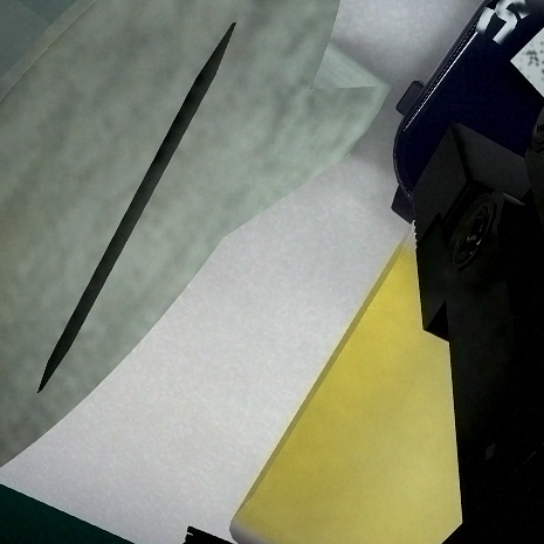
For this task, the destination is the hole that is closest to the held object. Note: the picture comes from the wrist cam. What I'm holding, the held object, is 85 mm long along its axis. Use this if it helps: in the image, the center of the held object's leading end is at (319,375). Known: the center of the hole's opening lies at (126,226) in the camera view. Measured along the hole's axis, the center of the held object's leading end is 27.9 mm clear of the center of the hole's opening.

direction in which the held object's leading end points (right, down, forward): [-0.85, -0.53, 0.02]
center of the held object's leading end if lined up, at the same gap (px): (319,374)
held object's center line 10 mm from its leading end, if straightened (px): (389,429)
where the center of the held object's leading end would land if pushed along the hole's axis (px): (129,230)

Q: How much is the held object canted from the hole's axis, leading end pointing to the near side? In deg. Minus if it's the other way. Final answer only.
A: 3.0

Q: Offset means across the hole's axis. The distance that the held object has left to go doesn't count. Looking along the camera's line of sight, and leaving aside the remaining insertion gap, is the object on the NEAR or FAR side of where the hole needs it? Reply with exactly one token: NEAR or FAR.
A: FAR

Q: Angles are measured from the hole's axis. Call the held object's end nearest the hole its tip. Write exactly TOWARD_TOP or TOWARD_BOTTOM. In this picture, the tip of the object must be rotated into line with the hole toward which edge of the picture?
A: TOWARD_TOP

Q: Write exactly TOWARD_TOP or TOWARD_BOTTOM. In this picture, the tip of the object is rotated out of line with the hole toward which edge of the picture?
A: TOWARD_BOTTOM
